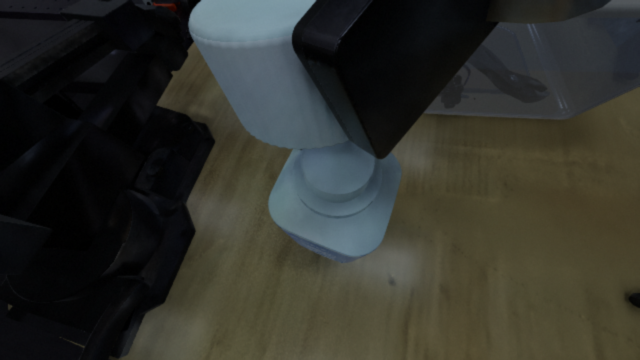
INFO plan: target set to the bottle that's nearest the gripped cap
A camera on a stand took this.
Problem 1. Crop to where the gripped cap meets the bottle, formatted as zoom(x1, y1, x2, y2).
zoom(120, 0, 440, 320)
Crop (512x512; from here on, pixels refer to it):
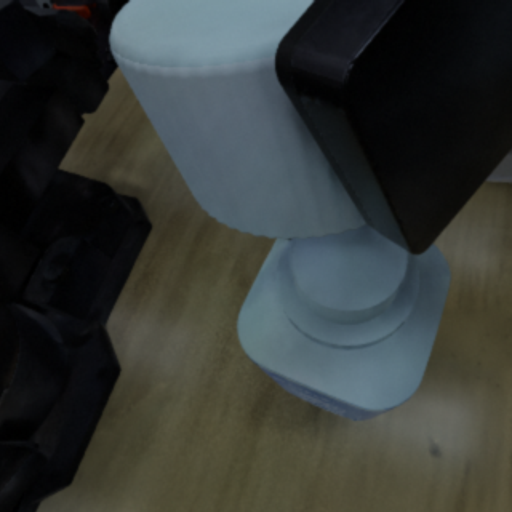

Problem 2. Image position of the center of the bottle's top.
[347, 255]

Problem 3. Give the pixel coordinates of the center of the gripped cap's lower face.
[318, 141]

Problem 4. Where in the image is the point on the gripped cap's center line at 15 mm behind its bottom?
[295, 26]

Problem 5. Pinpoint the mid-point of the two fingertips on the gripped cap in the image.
[223, 120]

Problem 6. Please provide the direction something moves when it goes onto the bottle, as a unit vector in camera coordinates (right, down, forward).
[0.04, 0.39, 0.92]

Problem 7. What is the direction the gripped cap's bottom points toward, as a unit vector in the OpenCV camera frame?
[0.18, 0.57, 0.80]

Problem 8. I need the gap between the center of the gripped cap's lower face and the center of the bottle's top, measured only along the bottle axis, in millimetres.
34 mm

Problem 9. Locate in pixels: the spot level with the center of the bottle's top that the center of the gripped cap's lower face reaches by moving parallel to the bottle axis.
[325, 249]

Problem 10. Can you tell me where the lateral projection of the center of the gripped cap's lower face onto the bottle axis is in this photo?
[354, 148]

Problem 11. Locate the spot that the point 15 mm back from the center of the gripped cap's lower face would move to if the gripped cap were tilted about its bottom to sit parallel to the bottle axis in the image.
[312, 39]

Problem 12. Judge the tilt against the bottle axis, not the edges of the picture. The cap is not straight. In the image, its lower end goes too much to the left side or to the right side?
right

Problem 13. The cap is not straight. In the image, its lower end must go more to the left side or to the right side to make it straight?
left

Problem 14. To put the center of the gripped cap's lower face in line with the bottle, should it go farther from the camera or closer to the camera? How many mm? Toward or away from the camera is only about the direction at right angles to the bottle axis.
Closer, 2 mm

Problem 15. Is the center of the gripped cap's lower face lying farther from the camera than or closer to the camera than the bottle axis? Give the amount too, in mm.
Farther, 2 mm

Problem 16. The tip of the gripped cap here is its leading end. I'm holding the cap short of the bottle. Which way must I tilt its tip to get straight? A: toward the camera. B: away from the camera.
B

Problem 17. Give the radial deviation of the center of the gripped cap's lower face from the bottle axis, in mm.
6 mm
